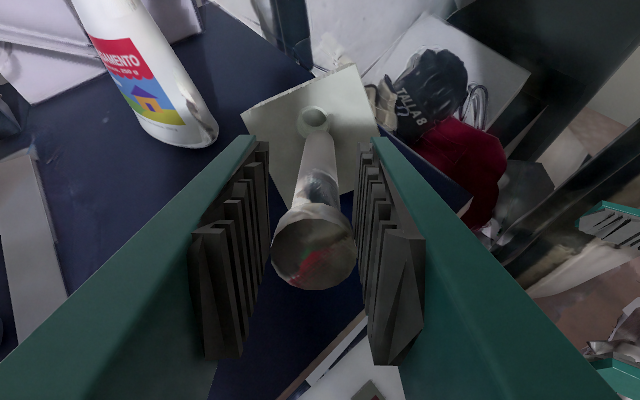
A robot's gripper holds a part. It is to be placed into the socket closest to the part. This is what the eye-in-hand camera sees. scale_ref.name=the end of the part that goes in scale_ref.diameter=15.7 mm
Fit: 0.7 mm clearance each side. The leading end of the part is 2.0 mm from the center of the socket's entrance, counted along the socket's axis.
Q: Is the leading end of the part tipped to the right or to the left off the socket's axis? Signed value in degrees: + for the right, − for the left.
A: -0.5
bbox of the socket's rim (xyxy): [296, 108, 327, 139]
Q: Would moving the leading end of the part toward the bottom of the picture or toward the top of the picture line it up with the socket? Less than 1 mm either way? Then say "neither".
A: up
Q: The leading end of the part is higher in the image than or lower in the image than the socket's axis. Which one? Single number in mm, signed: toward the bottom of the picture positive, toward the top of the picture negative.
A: 10.5
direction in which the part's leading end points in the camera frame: [0.01, -0.43, 0.90]
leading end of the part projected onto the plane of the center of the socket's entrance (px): x=319, y=143
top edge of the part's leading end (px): x=319, y=129
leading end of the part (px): x=319, y=144
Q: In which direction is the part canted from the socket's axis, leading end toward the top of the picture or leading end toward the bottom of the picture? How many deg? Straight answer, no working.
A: 1.4° up
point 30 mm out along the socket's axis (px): x=309, y=136
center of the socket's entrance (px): x=312, y=124
